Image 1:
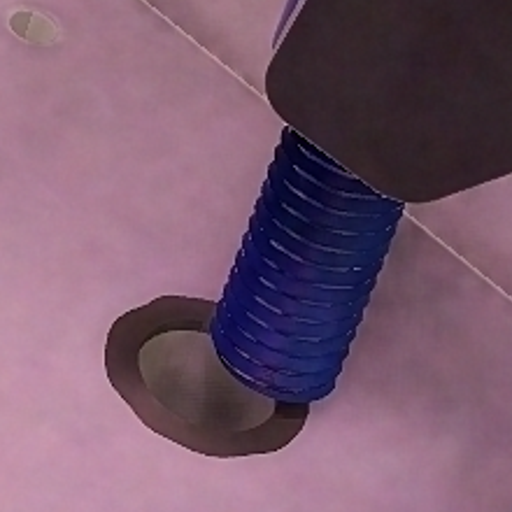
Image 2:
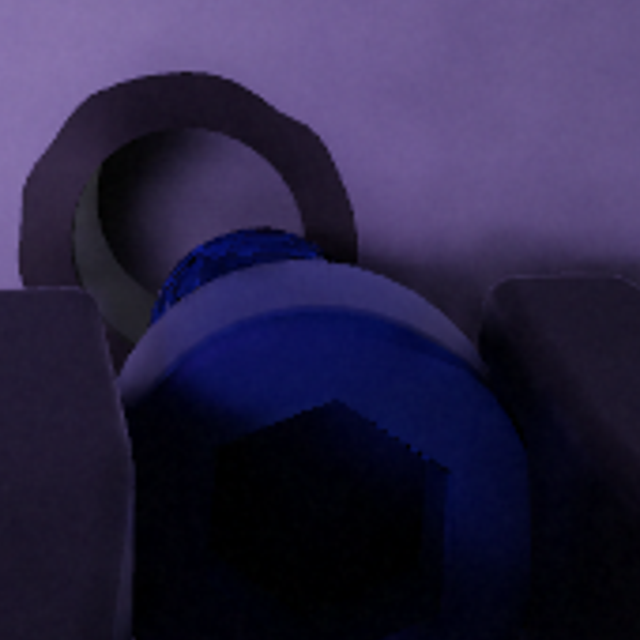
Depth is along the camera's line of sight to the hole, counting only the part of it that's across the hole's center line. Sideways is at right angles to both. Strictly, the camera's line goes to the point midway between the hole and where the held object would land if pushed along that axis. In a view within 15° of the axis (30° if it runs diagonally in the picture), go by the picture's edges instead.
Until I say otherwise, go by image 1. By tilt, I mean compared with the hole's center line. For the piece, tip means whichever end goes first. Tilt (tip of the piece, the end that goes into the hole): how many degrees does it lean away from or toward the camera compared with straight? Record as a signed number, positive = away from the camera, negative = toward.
-6°
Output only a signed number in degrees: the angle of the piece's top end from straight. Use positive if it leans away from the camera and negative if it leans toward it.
6
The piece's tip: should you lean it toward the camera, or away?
away
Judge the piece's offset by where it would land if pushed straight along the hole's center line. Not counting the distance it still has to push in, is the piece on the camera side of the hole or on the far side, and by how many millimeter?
On the far side, 3 mm.
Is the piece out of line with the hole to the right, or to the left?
right
